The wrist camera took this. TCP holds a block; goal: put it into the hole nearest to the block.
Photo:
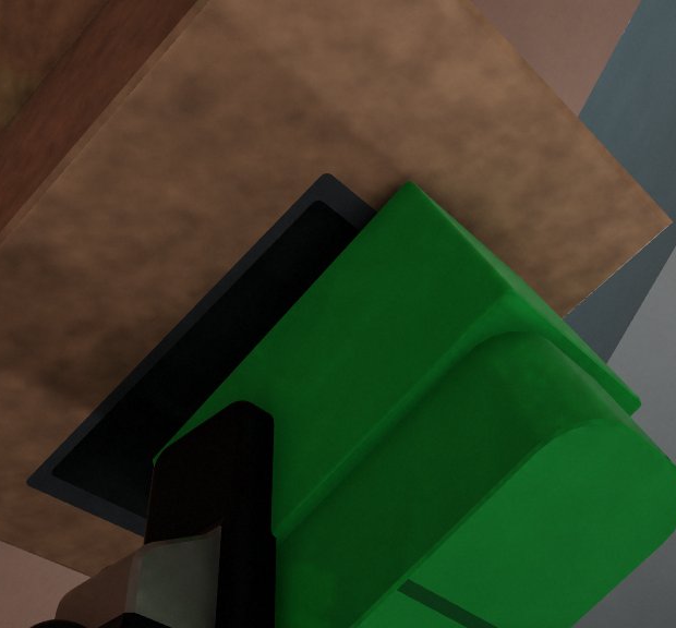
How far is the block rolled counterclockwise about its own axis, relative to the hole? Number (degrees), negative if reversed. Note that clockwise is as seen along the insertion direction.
0
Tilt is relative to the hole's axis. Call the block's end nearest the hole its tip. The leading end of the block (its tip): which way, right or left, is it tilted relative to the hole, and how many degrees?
Left, 4°
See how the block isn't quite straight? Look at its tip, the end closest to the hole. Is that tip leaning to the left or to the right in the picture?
Left
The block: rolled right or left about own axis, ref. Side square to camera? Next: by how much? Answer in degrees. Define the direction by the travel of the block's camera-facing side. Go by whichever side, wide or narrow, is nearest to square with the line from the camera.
left, 23 deg
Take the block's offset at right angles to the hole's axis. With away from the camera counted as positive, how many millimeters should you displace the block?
3 mm
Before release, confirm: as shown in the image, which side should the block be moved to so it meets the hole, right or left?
Left
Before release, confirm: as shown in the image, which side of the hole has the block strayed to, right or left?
Right
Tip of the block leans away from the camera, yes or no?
Yes
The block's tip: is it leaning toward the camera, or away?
away
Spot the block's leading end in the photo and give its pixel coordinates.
[341, 370]
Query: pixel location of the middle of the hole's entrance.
[256, 393]
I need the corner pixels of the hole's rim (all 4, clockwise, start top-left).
[317, 197], [464, 313], [209, 547], [48, 473]
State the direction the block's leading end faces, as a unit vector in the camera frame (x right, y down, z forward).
[-0.28, -0.48, 0.83]
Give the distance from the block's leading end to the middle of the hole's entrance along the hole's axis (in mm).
4 mm
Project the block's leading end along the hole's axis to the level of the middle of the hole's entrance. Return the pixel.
[335, 356]
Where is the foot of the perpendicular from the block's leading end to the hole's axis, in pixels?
[260, 409]
